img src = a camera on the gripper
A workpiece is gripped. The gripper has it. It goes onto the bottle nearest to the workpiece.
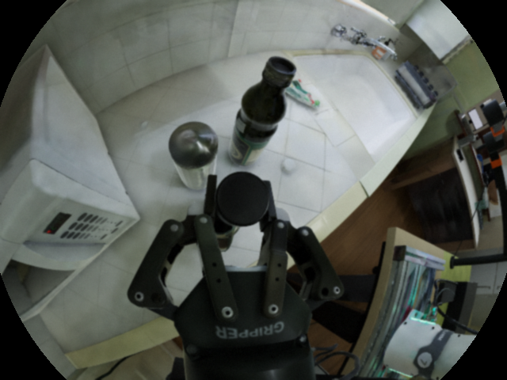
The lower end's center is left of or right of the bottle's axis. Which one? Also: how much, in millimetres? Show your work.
Lower end at (239, 200), bottle at (221, 216)
Gap along the axis ≈ 29.5 mm
Pushed straight on, it lands at (234, 206)
Its miss has a component of 13.5 px right
Scale that way ≈ 1.08 px/mm
Offset = 13.5 / 1.08 = 12.5 mm
=> Right, 12.5 mm
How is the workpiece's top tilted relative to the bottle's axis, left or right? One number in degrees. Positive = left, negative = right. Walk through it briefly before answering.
Lower end at (239, 200)
10 mm back along its center line: (242, 199)
If it were straight, that would be at (241, 198)
The difference has a component of 0.6 px right
At about 1.36 px/mm, that's 0.6 / 1.36 = 0.4 mm
Its top leans asin(0.4 / 10) = 2° that way, so its lower end points left
=> -2
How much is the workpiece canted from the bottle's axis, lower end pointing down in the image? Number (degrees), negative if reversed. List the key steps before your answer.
Lower end at (239, 200)
10 mm back along its center line: (242, 199)
If it were straight, that would be at (241, 198)
The difference has a component of 0.9 px down in the image
At about 1.35 px/mm, that's 0.9 / 1.35 = 0.7 mm
Its top leans asin(0.7 / 10) = 4° that way, so its lower end points up in the image
=> -4
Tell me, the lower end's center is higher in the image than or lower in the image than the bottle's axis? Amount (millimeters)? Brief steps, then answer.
Lower end at (239, 200), bottle at (221, 216)
Gap along the axis ≈ 29.5 mm
Pushed straight on, it lands at (234, 206)
Its miss has a component of 10.1 px up in the image
Scale that way ≈ 1.07 px/mm
Offset = 10.1 / 1.07 = 9.4 mm
=> Higher, 9.4 mm
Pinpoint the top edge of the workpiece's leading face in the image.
(240, 175)
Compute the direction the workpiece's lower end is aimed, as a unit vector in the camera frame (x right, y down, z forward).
[-0.26, 0.18, 0.95]
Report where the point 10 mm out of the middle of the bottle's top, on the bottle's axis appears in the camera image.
(221, 215)
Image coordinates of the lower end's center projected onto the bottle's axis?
(223, 212)
